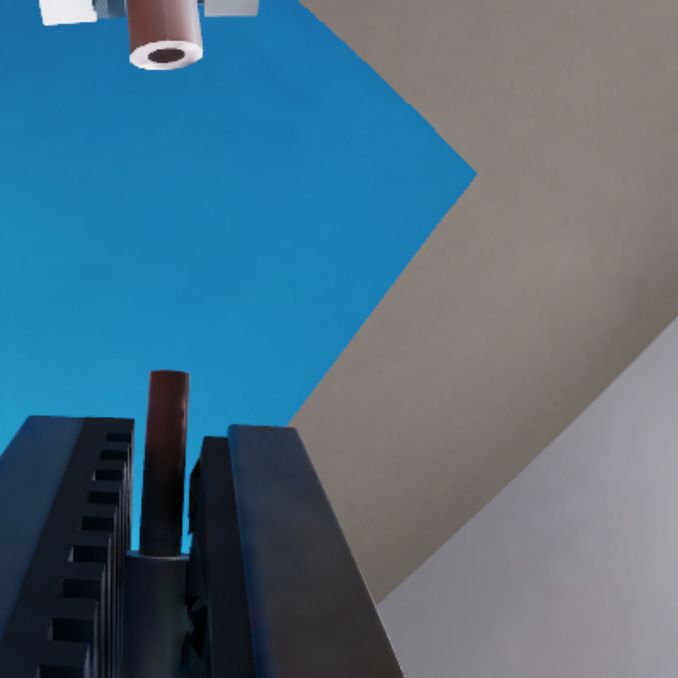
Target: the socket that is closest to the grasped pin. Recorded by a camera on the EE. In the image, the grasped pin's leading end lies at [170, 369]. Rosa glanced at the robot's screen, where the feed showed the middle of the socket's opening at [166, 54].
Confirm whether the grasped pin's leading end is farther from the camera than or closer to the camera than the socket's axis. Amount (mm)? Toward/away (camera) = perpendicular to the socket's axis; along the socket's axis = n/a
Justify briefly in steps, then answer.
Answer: Leading end at [170, 369], socket at [166, 54]
Gap along the axis ≈ 28.6 mm
Pushed straight in, it lands at [156, 44]
Its miss has a component of 10.8 px closer to the camera
Scale that way ≈ 5.03 px/mm
Offset = 10.8 / 5.03 = 2.1 mm
Answer: closer, 2.1 mm
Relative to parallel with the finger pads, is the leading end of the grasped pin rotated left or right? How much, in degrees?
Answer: 0 degrees
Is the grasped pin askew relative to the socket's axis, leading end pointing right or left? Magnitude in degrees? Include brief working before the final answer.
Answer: Leading end at [170, 369]
20 mm back along its center line: [156, 618]
If it were straight, that would be at [181, 618]
The difference has a component of 24.9 px left
At about 12.39 px/mm, that's 24.9 / 12.39 = 2.0 mm
Its rear end leans asin(2.0 / 20) = 6° that way, so its leading end points right
Answer: right, 6 degrees
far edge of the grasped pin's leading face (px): [170, 371]
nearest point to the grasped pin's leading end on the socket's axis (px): [180, 371]
